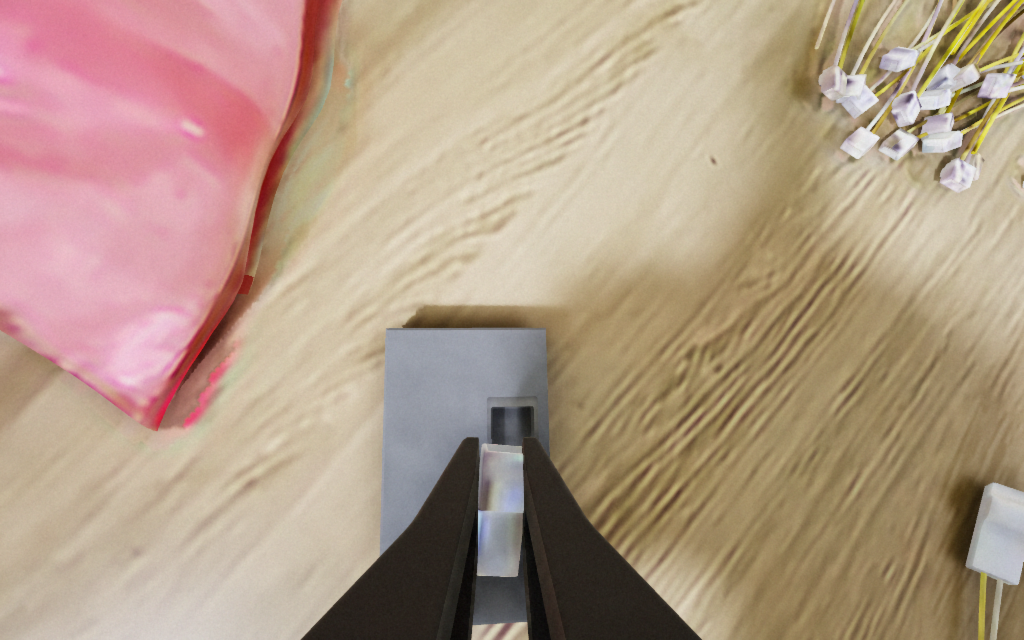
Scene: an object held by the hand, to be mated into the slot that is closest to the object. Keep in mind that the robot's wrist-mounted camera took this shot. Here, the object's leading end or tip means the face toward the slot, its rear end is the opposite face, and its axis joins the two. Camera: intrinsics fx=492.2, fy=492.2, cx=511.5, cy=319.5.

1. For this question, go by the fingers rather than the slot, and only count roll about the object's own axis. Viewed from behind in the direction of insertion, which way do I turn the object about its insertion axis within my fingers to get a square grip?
Anticlockwise
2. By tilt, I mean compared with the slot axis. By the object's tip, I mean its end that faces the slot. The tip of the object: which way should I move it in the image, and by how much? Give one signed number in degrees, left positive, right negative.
-2°
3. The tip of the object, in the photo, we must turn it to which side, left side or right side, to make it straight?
right
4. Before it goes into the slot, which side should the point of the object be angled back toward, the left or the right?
It should be angled back toward the right.
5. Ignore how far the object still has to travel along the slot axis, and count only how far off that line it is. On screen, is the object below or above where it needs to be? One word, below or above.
below
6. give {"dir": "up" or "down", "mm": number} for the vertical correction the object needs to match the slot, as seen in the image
{"dir": "up", "mm": 7.7}
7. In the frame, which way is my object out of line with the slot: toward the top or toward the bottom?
bottom
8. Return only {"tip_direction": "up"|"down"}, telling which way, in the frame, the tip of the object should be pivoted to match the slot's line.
{"tip_direction": "down"}
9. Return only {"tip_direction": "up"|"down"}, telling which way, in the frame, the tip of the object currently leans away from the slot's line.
{"tip_direction": "up"}
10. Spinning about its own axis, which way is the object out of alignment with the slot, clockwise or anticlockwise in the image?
It's out clockwise.
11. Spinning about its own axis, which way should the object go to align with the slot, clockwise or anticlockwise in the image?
It should go anticlockwise.
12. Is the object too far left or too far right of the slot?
left
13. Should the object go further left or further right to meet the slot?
right
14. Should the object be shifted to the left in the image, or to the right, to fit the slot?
It should be shifted to the right.
